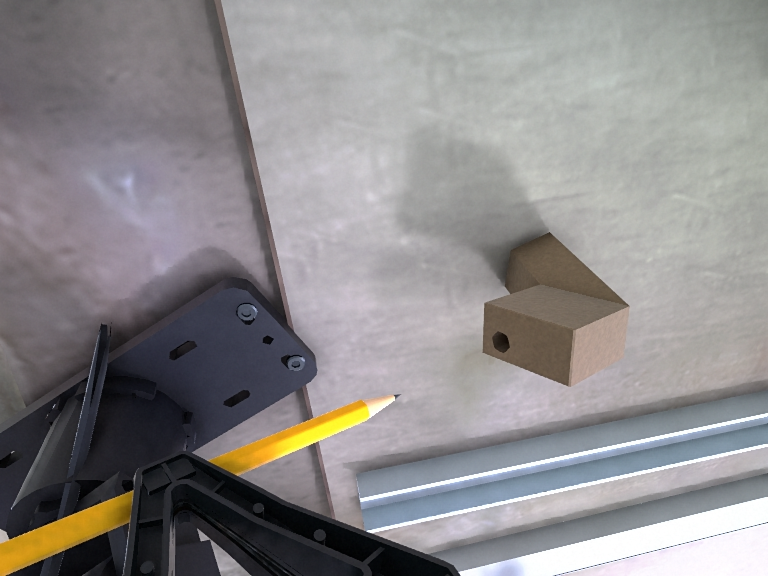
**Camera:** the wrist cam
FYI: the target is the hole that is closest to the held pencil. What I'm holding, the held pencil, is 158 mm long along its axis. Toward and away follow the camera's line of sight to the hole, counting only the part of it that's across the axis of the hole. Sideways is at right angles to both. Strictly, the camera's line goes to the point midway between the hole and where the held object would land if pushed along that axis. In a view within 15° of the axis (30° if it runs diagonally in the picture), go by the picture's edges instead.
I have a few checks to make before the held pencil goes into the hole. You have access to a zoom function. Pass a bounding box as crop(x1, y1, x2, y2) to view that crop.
crop(290, 250, 550, 510)
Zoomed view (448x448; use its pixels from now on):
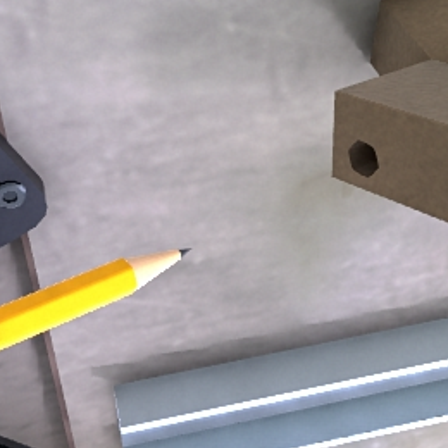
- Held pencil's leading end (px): [191, 248]
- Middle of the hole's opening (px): [363, 158]
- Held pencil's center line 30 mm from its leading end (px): [63, 301]
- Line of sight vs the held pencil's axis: 57.4 deg
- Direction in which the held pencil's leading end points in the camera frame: [0.80, -0.21, 0.57]
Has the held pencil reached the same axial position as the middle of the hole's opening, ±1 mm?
No
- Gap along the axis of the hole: 51 mm
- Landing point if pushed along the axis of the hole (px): [356, 178]
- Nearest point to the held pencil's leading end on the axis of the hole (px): [196, 226]
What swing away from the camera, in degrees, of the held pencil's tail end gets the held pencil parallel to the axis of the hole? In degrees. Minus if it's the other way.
-2.3
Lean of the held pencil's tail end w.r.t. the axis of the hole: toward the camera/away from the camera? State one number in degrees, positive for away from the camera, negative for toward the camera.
+2.3
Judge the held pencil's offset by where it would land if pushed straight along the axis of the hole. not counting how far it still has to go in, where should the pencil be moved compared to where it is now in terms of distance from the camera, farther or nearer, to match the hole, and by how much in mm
nearer, 4 mm
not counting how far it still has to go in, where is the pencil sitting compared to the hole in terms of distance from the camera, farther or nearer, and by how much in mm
farther, 4 mm
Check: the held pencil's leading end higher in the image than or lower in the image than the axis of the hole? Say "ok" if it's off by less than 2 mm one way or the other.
Lower
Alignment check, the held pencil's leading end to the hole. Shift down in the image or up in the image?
Up
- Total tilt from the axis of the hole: 2.3 deg
